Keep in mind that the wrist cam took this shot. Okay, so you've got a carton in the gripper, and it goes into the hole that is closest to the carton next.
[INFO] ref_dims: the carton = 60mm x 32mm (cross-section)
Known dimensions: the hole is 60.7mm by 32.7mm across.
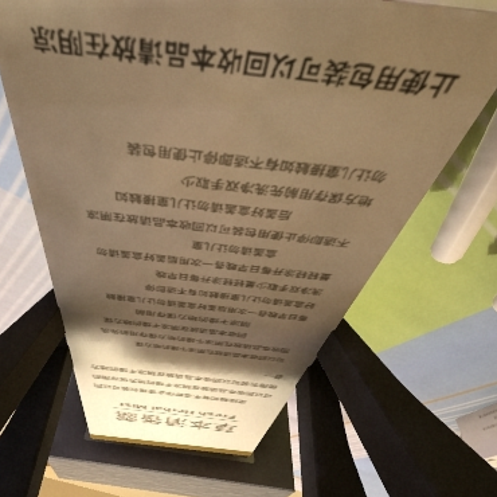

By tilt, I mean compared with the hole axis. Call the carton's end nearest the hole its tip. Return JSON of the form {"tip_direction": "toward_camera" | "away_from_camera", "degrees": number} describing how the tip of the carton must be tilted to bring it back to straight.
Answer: {"tip_direction": "away_from_camera", "degrees": 2.0}

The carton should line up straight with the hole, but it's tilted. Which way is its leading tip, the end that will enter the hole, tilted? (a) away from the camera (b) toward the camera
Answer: b

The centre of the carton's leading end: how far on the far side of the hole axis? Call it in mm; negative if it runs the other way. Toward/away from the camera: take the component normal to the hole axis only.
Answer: -1.8

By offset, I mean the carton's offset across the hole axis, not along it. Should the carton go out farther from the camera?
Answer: Yes

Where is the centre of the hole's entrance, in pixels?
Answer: (174, 405)

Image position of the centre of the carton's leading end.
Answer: (174, 405)

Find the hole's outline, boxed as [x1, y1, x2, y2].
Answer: [91, 359, 247, 458]

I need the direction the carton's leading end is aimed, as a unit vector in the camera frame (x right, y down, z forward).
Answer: [-0.08, 0.70, 0.71]

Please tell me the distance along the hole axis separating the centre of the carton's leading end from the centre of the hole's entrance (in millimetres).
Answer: 4.5 mm

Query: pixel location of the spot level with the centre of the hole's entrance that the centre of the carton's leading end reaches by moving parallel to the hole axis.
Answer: (173, 409)

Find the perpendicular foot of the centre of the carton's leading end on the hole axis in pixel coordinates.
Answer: (174, 401)

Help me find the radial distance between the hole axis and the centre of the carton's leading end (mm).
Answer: 1.8 mm
